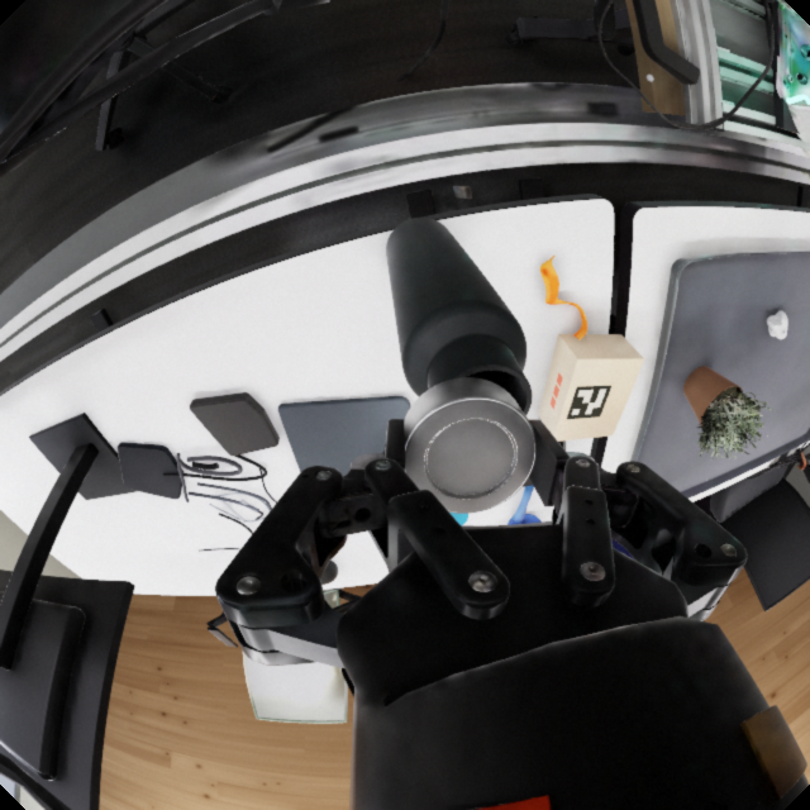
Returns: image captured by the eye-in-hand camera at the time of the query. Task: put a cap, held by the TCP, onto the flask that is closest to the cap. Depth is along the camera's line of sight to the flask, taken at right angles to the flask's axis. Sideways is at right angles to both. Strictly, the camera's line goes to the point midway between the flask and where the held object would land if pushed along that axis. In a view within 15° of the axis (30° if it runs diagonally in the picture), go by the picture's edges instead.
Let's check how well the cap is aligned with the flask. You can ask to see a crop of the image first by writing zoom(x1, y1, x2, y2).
zoom(330, 290, 600, 560)
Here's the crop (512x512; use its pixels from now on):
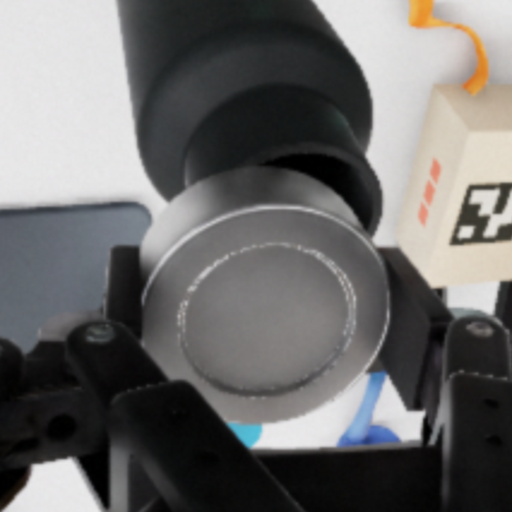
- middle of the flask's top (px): (293, 224)
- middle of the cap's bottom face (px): (253, 277)
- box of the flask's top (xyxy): [198, 143, 383, 292]
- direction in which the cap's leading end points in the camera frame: [-0.01, -0.40, 0.92]
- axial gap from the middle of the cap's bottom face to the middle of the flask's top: 13 mm
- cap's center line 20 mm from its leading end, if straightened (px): (270, 340)
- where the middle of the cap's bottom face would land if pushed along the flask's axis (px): (242, 240)

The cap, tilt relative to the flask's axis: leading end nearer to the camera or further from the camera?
further
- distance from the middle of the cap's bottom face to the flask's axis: 13 mm
